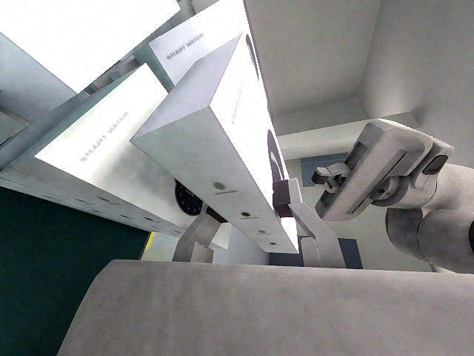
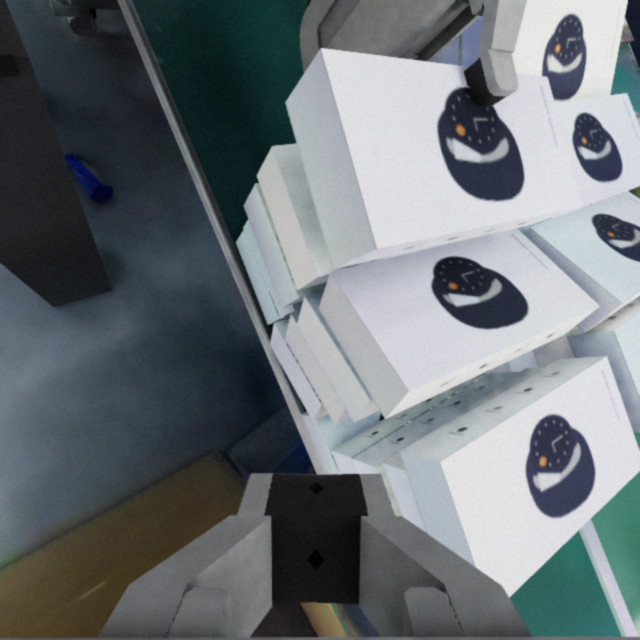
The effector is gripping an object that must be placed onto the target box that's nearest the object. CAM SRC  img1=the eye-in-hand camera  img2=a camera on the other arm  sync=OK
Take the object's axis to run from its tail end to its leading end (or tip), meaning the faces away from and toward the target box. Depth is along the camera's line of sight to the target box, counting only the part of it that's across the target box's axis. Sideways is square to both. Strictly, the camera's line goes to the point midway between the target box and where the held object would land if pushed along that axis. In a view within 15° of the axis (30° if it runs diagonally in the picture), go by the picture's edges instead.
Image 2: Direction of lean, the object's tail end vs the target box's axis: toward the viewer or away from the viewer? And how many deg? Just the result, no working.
Away, 2.3°

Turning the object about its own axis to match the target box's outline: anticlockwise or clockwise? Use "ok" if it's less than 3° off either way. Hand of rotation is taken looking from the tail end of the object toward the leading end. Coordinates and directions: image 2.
ok

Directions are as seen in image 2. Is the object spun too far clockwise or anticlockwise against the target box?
clockwise

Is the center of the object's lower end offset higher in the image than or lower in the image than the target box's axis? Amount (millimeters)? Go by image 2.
Lower, 2.4 mm

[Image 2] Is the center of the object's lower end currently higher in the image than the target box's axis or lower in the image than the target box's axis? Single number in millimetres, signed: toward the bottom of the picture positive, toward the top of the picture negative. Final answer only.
+2.4

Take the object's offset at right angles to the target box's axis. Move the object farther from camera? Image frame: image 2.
Yes

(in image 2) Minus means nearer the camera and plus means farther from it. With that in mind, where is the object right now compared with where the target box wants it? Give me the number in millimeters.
-11.8 mm

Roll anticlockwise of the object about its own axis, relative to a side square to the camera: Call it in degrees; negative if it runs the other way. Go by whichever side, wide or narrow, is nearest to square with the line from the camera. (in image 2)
-17.7
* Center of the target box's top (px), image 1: (198, 183)
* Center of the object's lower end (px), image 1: (239, 180)
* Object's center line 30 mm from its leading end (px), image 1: (274, 174)
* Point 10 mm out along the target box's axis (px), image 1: (207, 182)
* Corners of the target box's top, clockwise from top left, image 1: (31, 156), (145, 61), (238, 189), (227, 250)
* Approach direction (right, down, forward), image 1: [-0.91, 0.08, 0.40]
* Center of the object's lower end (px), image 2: (429, 175)
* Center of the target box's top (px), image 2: (402, 190)
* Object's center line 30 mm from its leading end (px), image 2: (474, 148)
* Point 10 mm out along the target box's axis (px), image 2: (411, 183)
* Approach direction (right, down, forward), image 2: [-0.41, 0.15, 0.90]
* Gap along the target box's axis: 34.6 mm
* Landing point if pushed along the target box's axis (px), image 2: (393, 202)
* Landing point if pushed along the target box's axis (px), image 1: (206, 183)
